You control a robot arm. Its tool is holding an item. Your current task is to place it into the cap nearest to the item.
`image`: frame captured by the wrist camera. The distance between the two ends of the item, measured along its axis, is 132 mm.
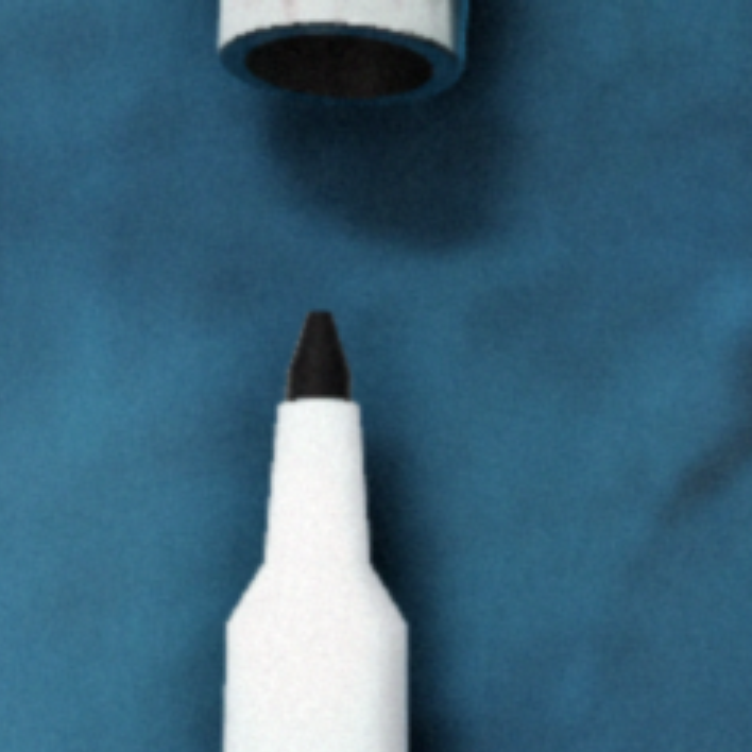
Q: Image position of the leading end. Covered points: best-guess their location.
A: (319, 313)
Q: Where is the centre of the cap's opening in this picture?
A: (339, 67)
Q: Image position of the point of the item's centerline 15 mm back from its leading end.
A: (317, 547)
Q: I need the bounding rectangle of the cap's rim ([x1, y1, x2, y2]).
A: [244, 33, 434, 97]
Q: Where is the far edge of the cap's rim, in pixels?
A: (336, 97)
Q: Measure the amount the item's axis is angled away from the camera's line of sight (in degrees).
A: 77
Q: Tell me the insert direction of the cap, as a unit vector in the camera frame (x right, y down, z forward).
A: [0.07, -1.00, -0.04]
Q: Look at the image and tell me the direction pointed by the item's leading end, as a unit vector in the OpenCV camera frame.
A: [0.01, -1.00, -0.03]
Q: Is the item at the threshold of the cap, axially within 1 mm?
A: no
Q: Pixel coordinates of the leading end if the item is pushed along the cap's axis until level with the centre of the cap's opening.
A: (338, 56)
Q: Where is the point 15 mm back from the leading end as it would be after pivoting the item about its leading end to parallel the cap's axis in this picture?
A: (302, 546)
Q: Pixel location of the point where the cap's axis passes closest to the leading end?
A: (320, 320)
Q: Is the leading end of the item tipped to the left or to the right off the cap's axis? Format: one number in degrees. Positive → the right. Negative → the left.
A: -4
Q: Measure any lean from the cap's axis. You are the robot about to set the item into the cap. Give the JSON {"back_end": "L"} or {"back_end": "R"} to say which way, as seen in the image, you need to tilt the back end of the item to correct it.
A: {"back_end": "L"}
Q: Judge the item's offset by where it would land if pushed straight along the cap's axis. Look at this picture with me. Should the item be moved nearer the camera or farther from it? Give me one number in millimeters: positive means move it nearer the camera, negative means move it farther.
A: -2 mm
